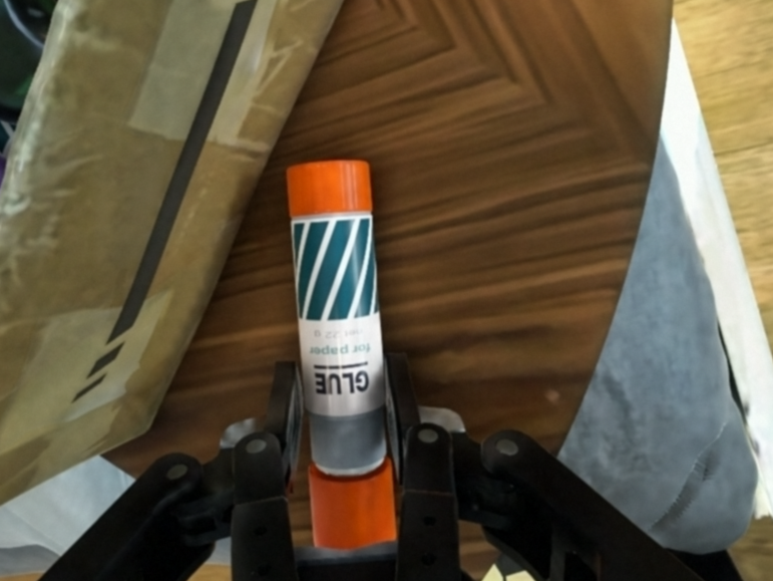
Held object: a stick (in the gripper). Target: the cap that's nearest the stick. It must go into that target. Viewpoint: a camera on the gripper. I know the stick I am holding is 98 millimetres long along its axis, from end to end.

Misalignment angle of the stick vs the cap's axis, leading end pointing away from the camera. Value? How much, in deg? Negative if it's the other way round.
-1
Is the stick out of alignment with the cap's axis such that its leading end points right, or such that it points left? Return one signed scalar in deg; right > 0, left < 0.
0
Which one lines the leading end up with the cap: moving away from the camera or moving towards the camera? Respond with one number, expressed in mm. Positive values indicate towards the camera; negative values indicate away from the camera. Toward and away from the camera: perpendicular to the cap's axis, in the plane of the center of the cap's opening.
0.0
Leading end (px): [349, 463]
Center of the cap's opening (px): [349, 464]
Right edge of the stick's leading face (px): [384, 460]
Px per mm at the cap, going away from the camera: 1.3
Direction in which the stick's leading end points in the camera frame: [0.08, 1.00, -0.01]
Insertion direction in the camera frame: [0.08, 1.00, 0.00]
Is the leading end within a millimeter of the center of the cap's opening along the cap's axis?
Yes
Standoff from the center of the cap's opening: 0.4 mm
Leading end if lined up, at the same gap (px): [349, 463]
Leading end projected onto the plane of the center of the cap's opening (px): [349, 464]
